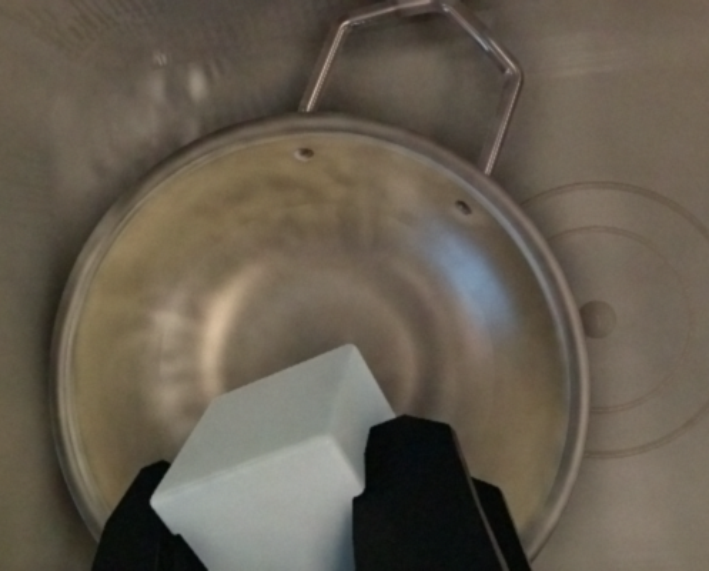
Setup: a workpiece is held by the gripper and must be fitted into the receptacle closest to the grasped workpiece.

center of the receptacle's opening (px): (303, 385)
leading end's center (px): (318, 429)
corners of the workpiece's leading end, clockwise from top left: (211, 397), (352, 335), (426, 462), (289, 511)
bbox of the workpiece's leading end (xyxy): [211, 335, 426, 511]
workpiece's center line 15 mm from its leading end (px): (299, 497)
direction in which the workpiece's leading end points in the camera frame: [0.13, -0.38, 0.92]

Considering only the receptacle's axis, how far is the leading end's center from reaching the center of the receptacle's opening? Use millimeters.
Hard to tell from nearly end-on: roughly 8 to 21 mm. A look from the side would help.
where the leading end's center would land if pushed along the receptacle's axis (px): (333, 409)

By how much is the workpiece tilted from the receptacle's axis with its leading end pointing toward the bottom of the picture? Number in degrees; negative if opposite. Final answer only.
-23

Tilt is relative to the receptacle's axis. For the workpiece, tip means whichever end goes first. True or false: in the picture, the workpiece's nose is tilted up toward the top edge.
True

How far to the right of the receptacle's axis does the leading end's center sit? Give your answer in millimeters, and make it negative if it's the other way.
6

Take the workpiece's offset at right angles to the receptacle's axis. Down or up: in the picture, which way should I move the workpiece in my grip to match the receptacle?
up

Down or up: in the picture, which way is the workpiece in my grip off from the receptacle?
down

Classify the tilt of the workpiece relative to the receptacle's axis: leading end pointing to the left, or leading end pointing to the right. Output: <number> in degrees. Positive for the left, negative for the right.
-1

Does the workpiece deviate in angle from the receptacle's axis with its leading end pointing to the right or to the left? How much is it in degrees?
1° right
